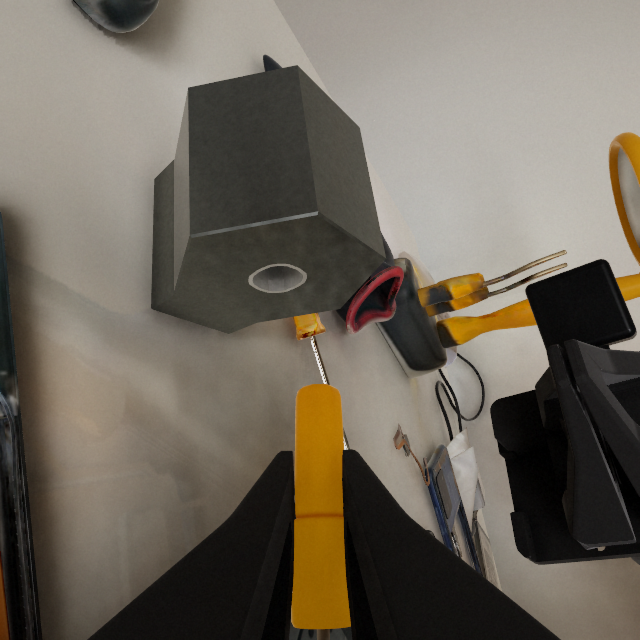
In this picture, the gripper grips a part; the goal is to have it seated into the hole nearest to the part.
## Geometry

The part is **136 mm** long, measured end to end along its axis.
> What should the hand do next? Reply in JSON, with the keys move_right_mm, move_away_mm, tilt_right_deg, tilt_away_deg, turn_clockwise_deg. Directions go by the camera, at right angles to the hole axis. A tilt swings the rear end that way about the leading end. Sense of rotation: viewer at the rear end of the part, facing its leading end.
{"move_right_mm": -7.5, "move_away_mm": 0.7, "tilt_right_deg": 6, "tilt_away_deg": 2, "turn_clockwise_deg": 0}
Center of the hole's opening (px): (277, 279)
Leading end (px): (318, 388)
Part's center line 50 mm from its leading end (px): (322, 618)
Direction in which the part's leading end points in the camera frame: [-0.02, -0.90, 0.44]
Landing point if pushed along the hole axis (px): (304, 275)
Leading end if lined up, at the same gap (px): (288, 392)
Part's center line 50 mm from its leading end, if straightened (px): (345, 616)
